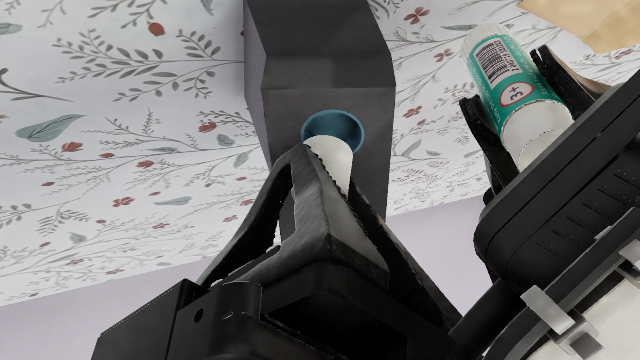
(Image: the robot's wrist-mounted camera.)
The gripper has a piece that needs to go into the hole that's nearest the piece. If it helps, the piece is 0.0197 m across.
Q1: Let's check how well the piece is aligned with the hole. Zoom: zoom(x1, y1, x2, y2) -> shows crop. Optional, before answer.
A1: zoom(240, 80, 390, 230)
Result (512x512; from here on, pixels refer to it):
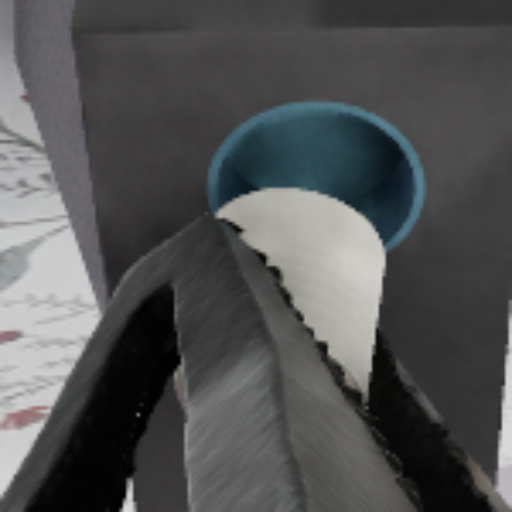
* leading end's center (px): (294, 251)
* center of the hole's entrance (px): (315, 191)
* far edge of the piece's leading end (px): (296, 310)
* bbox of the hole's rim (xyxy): [216, 109, 415, 266]
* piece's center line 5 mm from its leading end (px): (288, 285)
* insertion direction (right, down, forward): [0.02, -0.68, 0.73]
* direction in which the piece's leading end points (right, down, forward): [0.14, -0.76, 0.63]
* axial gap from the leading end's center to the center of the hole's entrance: 16.8 mm
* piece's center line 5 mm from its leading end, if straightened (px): (294, 281)
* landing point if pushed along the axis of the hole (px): (295, 158)
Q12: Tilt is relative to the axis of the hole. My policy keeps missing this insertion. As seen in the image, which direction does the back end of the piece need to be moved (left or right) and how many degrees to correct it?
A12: Right, 7 degrees
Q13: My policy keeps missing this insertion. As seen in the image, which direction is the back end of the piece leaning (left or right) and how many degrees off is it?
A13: Left, 7 degrees
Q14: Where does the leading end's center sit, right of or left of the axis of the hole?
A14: left
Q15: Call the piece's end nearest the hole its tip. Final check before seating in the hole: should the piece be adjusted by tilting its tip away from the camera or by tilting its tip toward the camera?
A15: It should be adjusted by tilting its tip 7° away from the camera.
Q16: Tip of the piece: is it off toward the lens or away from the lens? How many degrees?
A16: Toward the lens, 7°
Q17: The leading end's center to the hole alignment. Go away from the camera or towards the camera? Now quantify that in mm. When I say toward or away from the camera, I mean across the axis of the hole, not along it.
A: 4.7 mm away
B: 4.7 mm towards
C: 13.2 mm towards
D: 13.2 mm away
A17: A
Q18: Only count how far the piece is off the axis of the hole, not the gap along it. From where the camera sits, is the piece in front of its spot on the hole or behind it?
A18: in front
